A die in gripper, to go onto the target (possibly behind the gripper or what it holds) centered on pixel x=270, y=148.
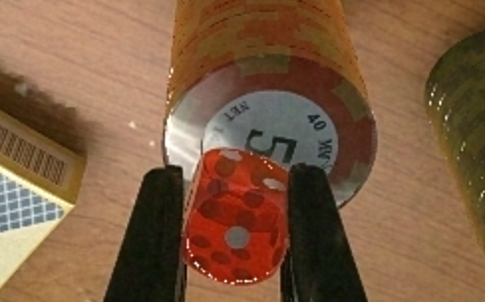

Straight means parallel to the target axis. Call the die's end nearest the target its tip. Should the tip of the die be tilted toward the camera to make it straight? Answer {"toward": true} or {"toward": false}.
{"toward": true}

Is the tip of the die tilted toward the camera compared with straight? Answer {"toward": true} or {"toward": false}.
{"toward": false}

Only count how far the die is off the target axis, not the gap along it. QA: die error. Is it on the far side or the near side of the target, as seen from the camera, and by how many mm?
Near side, 1.2 mm

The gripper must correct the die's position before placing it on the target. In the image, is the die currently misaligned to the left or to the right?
To the left

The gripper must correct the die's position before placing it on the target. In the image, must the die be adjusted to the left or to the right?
To the right

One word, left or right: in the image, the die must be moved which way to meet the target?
right
